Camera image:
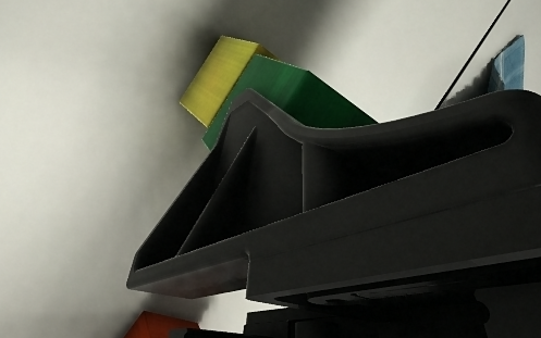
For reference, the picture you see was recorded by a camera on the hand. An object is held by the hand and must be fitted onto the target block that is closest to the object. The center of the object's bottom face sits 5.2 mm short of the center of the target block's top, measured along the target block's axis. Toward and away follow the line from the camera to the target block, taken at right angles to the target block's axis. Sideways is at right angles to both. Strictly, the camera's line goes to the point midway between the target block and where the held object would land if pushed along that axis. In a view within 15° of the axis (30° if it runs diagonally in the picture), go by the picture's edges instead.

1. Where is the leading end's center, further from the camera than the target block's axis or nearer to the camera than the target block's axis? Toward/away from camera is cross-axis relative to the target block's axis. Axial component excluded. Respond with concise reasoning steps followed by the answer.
Leading end at (265, 117), target block at (267, 106)
Gap along the axis ≈ 5.2 mm
Pushed straight on, it lands at (260, 114)
Its miss has a component of 2.1 px nearer to the camera
Scale that way ≈ 1.51 px/mm
Offset = 2.1 / 1.51 = 1.4 mm
Answer: Nearer

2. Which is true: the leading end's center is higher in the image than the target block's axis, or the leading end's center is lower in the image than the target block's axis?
Lower

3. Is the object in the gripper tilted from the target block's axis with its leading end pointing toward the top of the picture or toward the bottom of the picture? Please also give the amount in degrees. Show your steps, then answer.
Leading end at (265, 117)
10 mm back along its center line: (274, 123)
If it were straight, that would be at (275, 123)
The difference has a component of 0.8 px toward the bottom of the picture
At about 1.99 px/mm, that's 0.8 / 1.99 = 0.4 mm
Its tail end leans asin(0.4 / 10) = 2° that way, so its leading end points toward the top of the picture
Answer: 2 degrees up

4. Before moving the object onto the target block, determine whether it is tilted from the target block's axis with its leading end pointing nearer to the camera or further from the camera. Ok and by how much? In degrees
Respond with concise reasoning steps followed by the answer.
Leading end at (265, 117)
10 mm back along its center line: (274, 123)
If it were straight, that would be at (275, 123)
The difference has a component of 1.2 px nearer to the camera
At about 1.58 px/mm, that's 1.2 / 1.58 = 0.8 mm
Its tail end leans asin(0.8 / 10) = 5° that way, so its leading end points further from the camera
Answer: 5 degrees further

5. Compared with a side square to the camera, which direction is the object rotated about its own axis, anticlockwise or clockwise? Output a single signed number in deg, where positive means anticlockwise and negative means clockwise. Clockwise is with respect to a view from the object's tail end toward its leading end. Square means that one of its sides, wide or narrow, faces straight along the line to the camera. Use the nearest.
4

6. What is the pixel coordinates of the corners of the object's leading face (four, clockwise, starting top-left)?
(254, 52), (320, 99), (275, 174), (200, 139)

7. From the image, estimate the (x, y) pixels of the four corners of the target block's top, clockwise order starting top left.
(259, 42), (318, 89), (275, 162), (206, 127)

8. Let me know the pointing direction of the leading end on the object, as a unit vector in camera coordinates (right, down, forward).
[-0.47, -0.22, 0.85]
